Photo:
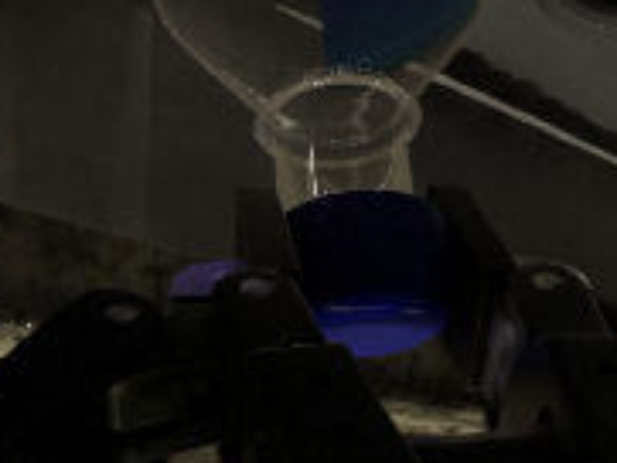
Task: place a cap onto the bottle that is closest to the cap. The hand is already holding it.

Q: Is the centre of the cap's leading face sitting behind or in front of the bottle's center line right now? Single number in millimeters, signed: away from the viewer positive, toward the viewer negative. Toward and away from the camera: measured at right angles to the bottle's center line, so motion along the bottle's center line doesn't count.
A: -5.4
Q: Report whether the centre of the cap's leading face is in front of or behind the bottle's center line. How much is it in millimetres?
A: in front, 5.4 mm
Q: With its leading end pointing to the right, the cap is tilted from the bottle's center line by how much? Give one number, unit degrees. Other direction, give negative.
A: 0
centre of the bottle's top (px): x=347, y=221
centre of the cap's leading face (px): x=356, y=228
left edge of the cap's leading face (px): x=271, y=236
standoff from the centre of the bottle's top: 4.3 mm
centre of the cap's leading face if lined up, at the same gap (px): x=349, y=242
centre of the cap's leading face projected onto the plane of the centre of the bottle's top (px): x=354, y=207
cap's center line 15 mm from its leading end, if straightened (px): x=363, y=308
